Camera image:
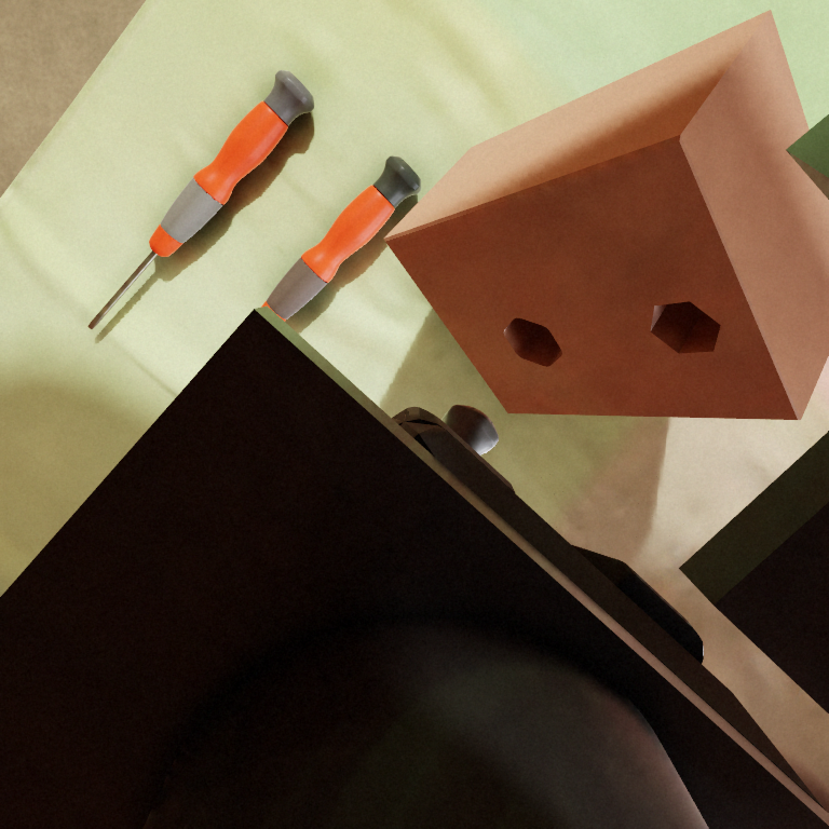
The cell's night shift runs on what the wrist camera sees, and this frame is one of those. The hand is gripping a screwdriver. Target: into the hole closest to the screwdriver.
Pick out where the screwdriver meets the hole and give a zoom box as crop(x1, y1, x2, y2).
crop(390, 270, 600, 480)
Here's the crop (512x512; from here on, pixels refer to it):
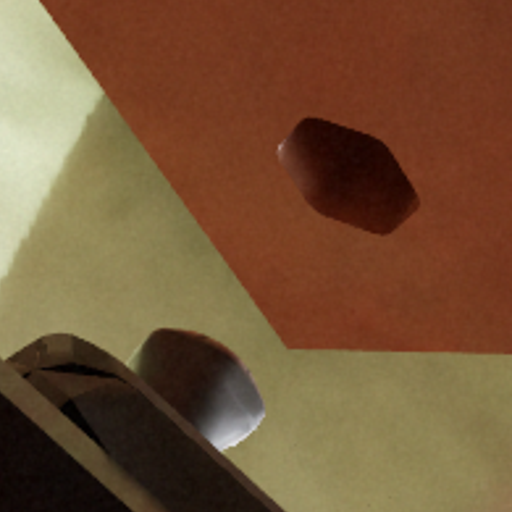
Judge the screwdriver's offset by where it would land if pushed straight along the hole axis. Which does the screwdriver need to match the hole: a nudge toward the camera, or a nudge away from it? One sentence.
It needs a nudge toward the camera.
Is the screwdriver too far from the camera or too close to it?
Too far from the camera, by 5.5 mm.
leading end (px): (211, 364)
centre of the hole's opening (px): (346, 177)
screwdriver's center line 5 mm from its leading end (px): (189, 395)
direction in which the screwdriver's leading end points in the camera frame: [0.55, -0.72, 0.42]
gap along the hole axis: 28.1 mm
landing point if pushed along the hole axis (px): (330, 198)
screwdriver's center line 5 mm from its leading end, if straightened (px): (189, 395)
